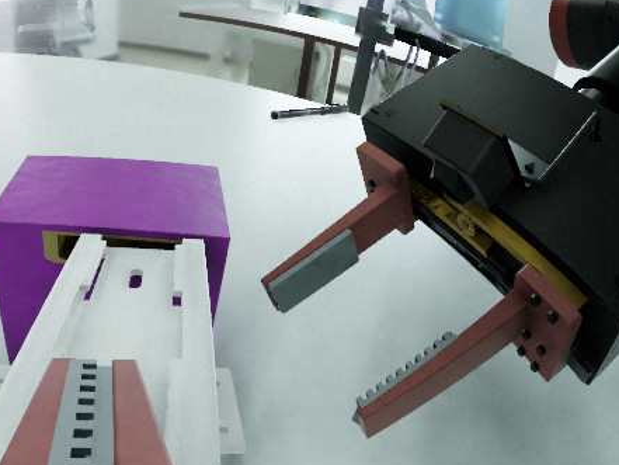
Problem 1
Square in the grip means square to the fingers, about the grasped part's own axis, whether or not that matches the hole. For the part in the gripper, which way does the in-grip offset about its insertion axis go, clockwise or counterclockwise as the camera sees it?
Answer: counterclockwise

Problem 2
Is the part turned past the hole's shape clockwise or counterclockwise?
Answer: counterclockwise

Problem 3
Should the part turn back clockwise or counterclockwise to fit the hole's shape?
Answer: clockwise

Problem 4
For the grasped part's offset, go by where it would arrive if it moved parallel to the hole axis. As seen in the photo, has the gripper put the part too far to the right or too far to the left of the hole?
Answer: It has put it too far to the right.

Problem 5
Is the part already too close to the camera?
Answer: Yes

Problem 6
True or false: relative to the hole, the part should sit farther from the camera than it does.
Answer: True

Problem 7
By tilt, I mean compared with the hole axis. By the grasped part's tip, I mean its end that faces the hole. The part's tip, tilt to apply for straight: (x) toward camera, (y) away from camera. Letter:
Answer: x

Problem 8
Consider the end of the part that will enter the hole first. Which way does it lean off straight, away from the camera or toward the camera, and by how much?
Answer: Away from the camera, 11°

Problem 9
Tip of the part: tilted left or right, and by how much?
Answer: Right by 2°

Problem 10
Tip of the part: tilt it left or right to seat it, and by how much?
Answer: Left by 2°

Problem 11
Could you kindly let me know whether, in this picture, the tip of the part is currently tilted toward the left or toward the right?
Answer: The tip is tilted toward the right.
